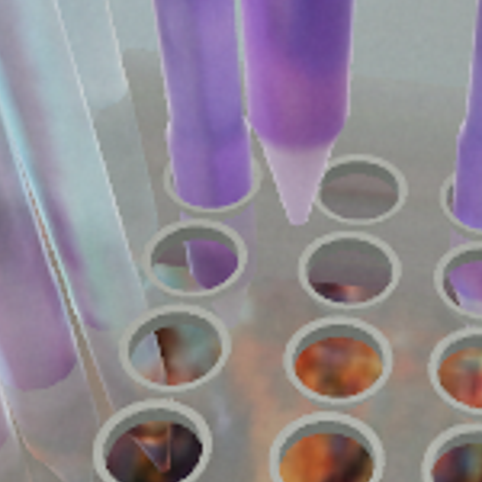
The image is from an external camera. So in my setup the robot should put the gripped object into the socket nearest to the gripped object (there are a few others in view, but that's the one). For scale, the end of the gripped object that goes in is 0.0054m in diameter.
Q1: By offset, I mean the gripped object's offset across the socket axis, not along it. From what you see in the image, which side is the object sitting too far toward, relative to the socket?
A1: The left
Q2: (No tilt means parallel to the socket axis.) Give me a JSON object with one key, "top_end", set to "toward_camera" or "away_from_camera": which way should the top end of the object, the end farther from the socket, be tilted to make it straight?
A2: {"top_end": "toward_camera"}
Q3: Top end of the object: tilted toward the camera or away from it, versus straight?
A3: Away
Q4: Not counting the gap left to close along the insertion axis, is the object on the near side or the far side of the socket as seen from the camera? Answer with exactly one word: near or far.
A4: far
